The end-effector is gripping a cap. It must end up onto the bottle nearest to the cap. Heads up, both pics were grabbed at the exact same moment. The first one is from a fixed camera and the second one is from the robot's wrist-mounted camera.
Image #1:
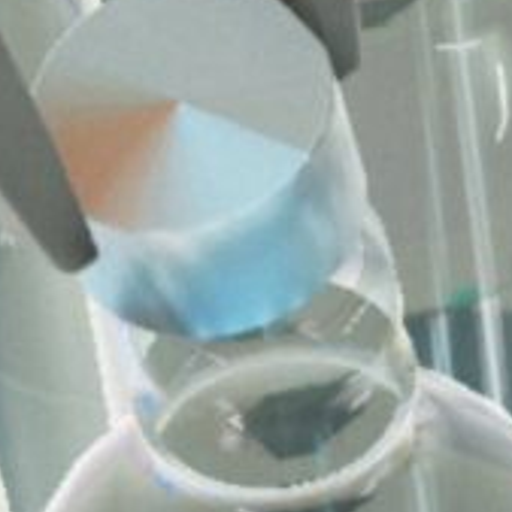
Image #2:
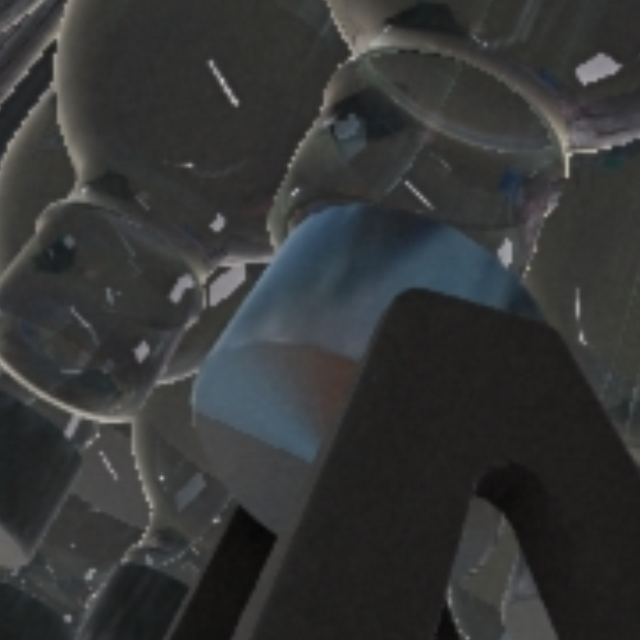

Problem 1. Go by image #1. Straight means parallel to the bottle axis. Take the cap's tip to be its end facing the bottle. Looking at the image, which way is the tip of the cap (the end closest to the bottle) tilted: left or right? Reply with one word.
right
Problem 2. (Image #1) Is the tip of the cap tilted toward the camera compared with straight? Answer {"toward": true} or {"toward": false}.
{"toward": false}
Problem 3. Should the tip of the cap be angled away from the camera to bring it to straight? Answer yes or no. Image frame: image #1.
no
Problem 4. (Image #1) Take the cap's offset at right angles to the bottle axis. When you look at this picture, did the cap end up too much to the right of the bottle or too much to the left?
left
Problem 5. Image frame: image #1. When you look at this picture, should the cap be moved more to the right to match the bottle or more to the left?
right
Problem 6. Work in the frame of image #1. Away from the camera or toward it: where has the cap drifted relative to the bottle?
Away from it
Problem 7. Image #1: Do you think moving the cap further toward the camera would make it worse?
No
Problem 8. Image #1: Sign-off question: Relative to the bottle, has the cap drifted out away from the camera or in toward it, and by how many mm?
Out away from the camera, 3.4 mm
